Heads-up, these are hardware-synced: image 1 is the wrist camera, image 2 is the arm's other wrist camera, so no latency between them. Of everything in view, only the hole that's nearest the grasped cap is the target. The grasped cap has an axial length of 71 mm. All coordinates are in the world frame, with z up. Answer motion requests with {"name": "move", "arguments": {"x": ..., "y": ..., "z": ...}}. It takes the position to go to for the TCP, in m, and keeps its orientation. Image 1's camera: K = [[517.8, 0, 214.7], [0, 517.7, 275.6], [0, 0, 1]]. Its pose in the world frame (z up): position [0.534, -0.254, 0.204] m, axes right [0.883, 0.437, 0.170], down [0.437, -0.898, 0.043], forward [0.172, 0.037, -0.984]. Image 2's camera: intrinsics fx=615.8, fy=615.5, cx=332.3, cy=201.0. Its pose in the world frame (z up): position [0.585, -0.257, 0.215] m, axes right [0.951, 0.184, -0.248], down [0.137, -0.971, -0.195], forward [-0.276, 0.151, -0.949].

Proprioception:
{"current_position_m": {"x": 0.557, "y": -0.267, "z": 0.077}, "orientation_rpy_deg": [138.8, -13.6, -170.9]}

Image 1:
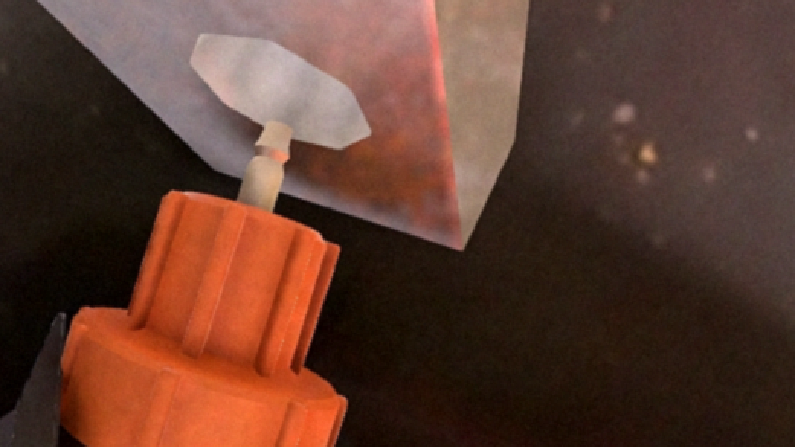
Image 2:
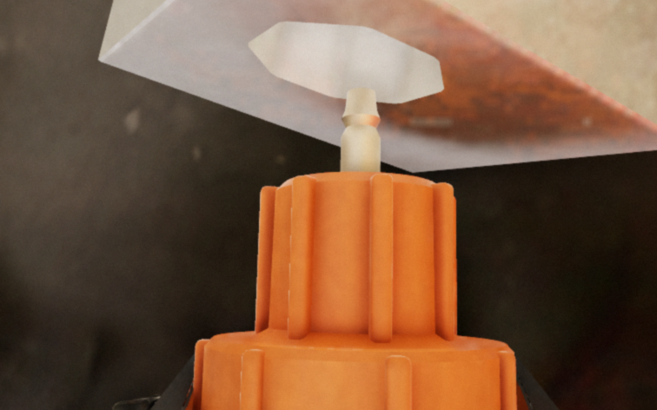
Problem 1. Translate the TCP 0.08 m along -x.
{"name": "move", "arguments": {"x": 0.477, "y": -0.267, "z": 0.077}}
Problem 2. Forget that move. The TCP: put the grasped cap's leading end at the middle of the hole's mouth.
{"name": "move", "arguments": {"x": 0.553, "y": -0.262, "z": 0.079}}
